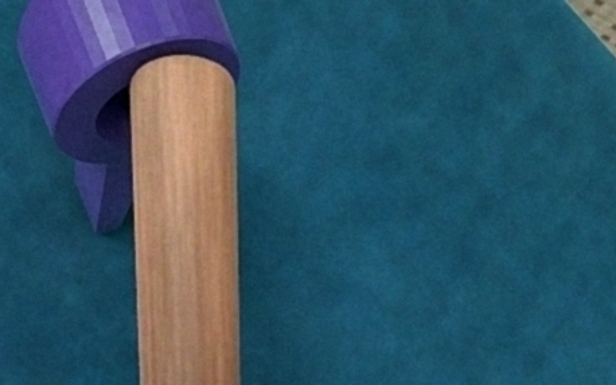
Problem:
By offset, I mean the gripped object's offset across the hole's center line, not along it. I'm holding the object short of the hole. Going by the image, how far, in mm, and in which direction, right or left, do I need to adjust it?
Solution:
10.6 mm, left
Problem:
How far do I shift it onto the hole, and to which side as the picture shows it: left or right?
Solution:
10.6 mm to the left
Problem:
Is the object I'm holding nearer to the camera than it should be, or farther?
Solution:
It's nearer than it should be.
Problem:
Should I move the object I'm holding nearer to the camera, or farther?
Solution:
I should move it farther.
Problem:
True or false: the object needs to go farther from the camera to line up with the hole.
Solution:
True
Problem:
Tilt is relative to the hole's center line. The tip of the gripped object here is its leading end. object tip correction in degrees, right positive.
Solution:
-20
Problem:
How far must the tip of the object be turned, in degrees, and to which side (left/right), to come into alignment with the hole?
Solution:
20 degrees, left
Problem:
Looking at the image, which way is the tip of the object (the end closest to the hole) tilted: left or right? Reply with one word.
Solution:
right
